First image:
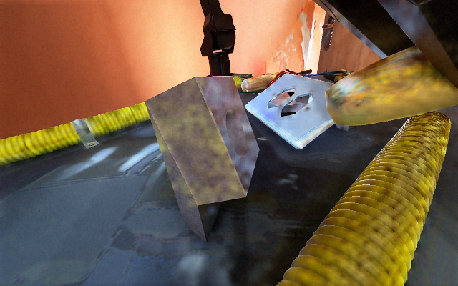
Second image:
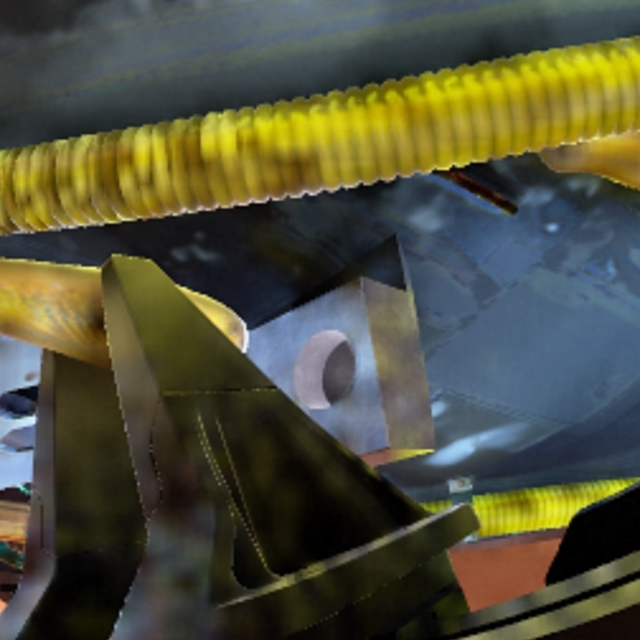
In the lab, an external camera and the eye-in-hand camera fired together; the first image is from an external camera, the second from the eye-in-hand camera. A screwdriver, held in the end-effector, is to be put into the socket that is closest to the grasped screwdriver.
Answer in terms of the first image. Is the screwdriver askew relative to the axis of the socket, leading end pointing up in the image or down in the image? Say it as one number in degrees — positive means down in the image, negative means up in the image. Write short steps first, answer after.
Leading end at [326, 109]
20 mm back along its center line: [396, 86]
If it were straight, that would be at [396, 87]
The difference has a component of 0.7 px up in the image
At about 3.19 px/mm, that's 0.7 / 3.19 = 0.2 mm
Its tail end leans asin(0.2 / 20) = 1° that way, so its leading end points down in the image
Final answer: 1

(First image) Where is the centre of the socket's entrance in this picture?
[237, 133]

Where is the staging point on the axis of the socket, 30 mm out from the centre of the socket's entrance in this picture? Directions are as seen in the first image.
[308, 110]

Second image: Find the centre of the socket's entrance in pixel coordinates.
[323, 369]

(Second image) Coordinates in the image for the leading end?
[233, 344]

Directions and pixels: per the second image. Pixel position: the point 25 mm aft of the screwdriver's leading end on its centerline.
[144, 326]

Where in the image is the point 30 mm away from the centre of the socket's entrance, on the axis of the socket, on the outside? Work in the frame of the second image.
[241, 354]

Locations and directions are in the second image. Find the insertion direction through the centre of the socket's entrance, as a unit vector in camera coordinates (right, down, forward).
[0.81, 0.23, 0.54]

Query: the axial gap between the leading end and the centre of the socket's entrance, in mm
35.4 mm

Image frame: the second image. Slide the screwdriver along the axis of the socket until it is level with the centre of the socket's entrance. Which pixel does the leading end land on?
[332, 363]

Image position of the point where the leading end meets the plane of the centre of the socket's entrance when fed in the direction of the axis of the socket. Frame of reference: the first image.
[236, 137]

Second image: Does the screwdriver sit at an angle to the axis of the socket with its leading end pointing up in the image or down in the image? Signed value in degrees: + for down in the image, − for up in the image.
-1
